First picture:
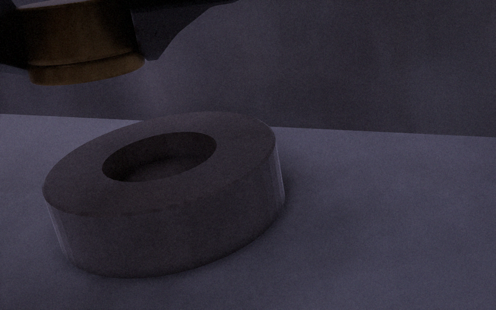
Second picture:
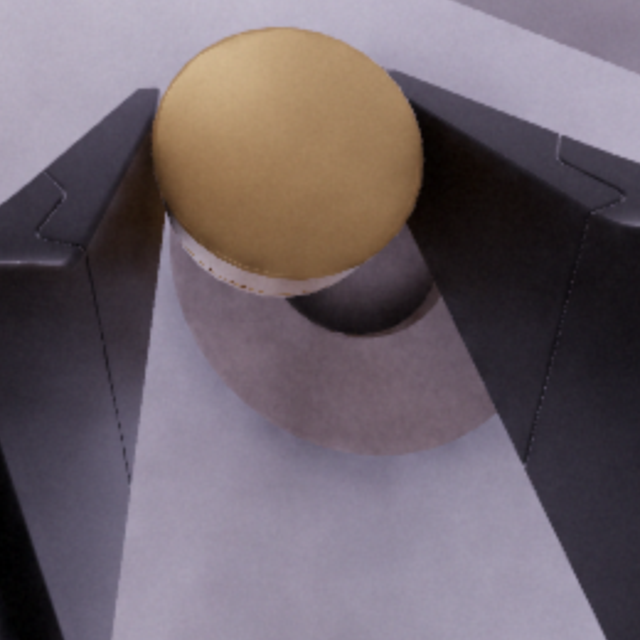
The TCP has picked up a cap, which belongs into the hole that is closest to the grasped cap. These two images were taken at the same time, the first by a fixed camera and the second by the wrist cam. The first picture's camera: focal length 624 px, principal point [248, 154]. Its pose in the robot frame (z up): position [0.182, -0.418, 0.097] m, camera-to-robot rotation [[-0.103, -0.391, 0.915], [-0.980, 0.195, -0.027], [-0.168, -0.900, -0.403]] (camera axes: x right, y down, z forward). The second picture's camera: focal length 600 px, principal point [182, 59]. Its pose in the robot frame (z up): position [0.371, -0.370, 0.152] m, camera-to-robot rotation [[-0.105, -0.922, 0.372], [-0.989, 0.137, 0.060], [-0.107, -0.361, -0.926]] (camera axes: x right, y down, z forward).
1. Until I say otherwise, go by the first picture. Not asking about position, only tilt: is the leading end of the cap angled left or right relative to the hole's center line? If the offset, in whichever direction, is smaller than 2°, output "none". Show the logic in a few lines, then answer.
Leading end at [88, 72]
20 mm back along its center line: [76, 12]
If it were straight, that would be at [71, 13]
The difference has a component of 4.4 px right
At about 3.18 px/mm, that's 4.4 / 3.18 = 1.4 mm
Its rear end leans asin(1.4 / 20) = 4° that way, so its leading end points left
Answer: Left
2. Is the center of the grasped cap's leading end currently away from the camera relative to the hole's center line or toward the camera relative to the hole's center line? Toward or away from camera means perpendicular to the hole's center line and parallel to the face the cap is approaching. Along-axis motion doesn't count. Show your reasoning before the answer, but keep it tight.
Leading end at [88, 72], hole at [159, 155]
Gap along the axis ≈ 30.4 mm
Pushed straight in, it lands at [112, 154]
Its miss has a component of 11.9 px away from the camera
Scale that way ≈ 1.06 px/mm
Offset = 11.9 / 1.06 = 11.2 mm
Answer: Away
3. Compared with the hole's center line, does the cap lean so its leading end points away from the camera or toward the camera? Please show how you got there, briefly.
If it were straight, the cap would be seen about 77° from end-on
It's seen about 81° from end-on
Its rear end leans 81 - 77 = 4° away from the camera, so its leading end points toward the camera
Answer: Toward
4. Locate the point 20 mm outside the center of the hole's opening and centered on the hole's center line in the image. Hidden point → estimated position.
[145, 100]
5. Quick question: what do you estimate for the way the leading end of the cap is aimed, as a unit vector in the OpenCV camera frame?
[0.12, 0.94, 0.32]
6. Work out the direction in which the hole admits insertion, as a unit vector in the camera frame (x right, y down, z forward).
[0.17, 0.90, 0.40]
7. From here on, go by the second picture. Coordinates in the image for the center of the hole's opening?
[354, 237]
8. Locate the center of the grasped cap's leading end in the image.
[272, 182]
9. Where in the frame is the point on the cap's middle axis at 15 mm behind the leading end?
[279, 156]
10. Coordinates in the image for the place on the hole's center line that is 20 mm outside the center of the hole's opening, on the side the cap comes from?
[372, 227]
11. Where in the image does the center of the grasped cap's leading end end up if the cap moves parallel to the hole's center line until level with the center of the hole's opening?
[267, 206]
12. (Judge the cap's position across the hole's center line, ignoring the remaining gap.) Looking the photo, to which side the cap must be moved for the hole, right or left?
Right
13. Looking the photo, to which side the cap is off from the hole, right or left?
Left
